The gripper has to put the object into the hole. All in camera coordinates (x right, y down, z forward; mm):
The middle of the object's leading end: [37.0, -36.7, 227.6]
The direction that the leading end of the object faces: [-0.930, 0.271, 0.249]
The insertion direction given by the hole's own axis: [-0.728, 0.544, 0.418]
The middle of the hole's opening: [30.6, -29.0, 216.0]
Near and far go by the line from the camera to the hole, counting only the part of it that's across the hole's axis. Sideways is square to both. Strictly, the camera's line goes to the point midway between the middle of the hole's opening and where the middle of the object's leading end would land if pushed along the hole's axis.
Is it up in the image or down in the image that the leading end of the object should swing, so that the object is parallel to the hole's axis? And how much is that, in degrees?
down, 20 deg
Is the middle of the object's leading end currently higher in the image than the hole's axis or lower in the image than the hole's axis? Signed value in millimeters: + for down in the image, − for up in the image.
-1.9
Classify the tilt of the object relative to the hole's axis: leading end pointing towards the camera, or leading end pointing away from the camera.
towards
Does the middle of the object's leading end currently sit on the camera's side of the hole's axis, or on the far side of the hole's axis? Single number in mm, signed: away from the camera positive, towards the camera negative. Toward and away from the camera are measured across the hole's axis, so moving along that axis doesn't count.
14.6
